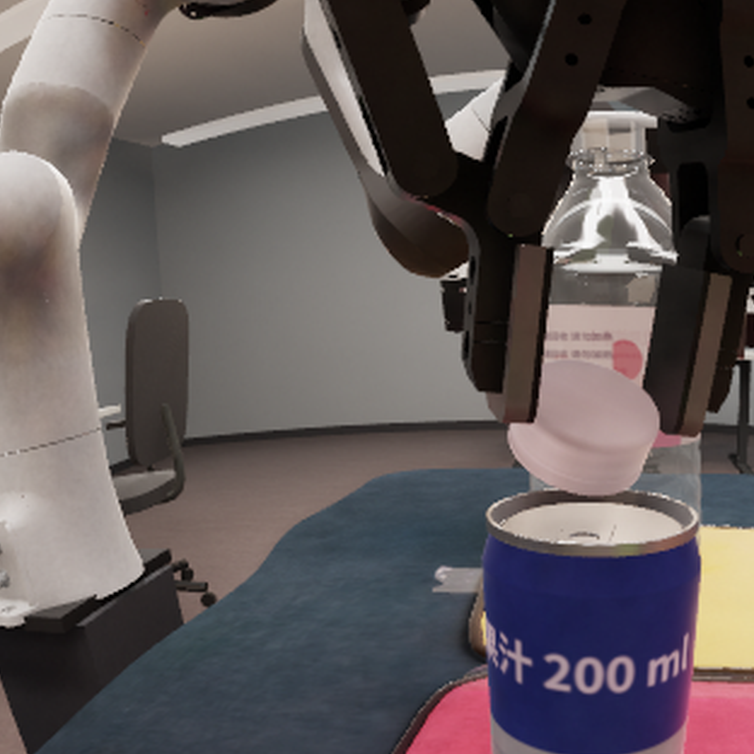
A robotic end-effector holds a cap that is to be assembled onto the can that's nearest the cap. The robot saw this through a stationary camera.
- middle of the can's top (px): (592, 521)
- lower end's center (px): (575, 447)
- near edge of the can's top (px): (593, 549)
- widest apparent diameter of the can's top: 179 px
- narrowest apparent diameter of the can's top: 50 px
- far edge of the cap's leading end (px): (585, 409)
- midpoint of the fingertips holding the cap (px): (595, 391)
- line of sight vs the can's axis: 74 deg
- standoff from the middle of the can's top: 18 mm
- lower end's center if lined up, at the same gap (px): (592, 448)
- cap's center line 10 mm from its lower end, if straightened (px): (575, 405)
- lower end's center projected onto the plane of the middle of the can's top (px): (576, 520)
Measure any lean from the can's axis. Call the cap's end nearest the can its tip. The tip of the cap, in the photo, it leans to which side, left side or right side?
left
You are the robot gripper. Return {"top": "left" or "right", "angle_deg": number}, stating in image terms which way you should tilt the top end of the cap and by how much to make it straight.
{"top": "left", "angle_deg": 16}
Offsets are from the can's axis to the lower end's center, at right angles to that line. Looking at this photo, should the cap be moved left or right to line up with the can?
It should be moved right.
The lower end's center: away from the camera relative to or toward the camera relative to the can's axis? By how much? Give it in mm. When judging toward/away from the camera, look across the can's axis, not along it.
1 mm away
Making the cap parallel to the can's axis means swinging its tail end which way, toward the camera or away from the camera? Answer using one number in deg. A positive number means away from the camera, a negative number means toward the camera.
29
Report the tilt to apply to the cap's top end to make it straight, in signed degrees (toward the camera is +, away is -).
-29°
